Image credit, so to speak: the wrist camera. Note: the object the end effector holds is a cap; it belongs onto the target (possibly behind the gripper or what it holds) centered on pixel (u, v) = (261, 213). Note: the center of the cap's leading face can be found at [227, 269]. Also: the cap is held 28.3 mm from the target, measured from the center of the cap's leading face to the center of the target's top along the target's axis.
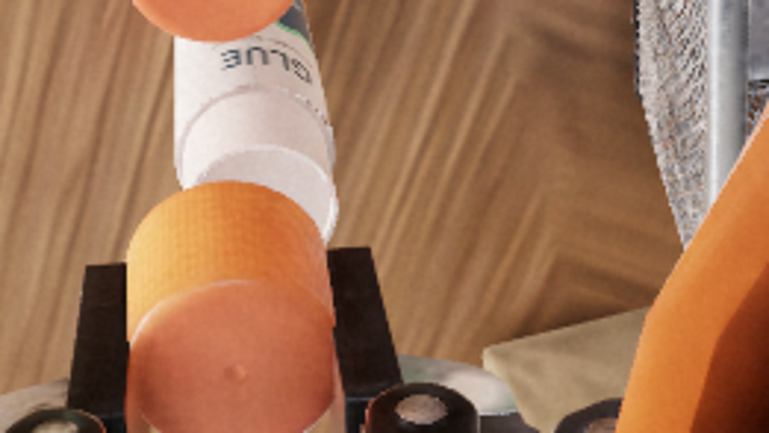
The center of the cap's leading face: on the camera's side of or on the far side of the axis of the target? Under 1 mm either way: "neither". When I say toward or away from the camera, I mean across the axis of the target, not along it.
camera's side
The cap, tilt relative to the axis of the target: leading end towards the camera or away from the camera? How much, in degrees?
towards, 1°
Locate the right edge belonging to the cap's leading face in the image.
[328, 260]
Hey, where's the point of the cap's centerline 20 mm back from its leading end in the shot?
[233, 352]
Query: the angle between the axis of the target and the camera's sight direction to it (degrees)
29°
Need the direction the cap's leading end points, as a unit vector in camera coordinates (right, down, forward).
[-0.01, -0.52, 0.85]
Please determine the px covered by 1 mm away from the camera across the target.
5.6
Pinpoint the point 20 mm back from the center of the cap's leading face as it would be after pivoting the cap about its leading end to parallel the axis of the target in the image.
[232, 351]
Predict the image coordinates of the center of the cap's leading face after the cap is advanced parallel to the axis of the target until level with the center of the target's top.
[221, 175]
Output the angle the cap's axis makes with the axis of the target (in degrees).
1°
